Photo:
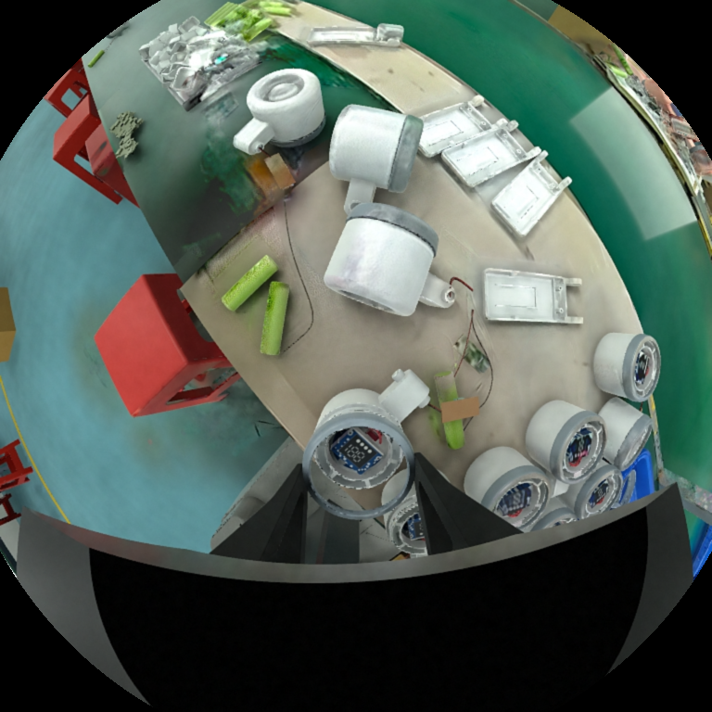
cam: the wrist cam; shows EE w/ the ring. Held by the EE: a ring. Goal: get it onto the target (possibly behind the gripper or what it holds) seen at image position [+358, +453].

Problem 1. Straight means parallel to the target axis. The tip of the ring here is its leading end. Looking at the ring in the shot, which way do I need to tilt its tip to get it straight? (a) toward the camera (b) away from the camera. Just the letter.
a
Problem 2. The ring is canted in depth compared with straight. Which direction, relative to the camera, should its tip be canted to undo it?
Toward the camera
